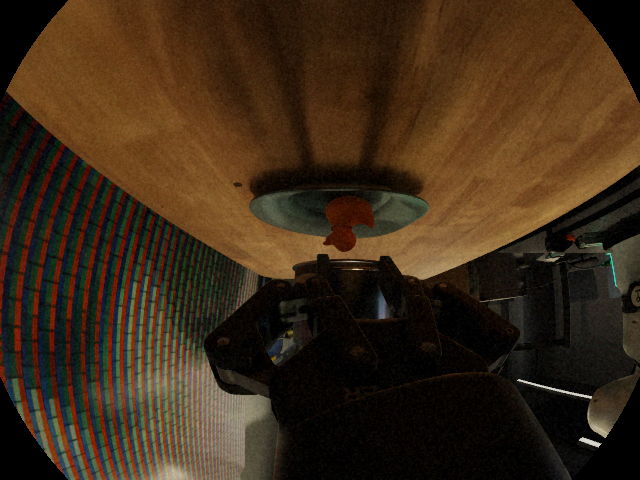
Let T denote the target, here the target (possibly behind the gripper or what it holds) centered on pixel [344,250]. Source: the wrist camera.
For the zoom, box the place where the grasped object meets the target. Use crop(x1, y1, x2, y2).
crop(230, 190, 410, 370)
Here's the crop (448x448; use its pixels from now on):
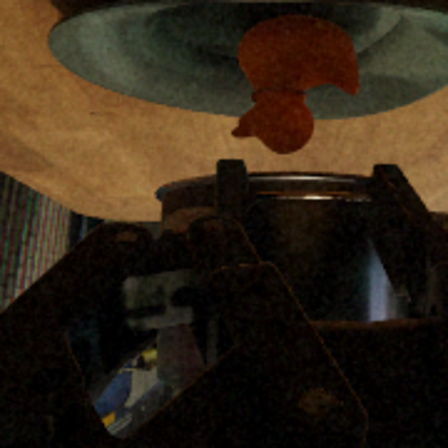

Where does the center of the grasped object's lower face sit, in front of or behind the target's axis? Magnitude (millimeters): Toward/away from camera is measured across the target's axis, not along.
Hard to tell from this view: probably between 6.0 mm in front and 11.0 mm behind. A closer look or another angle would help.
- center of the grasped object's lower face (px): (284,196)
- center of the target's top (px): (284,150)
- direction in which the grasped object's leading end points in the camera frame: [0.02, -0.96, 0.28]
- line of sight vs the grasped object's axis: 80°
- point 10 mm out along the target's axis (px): (284,175)

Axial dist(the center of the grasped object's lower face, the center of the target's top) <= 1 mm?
no
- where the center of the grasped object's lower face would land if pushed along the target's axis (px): (284,148)
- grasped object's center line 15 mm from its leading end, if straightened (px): (283,236)
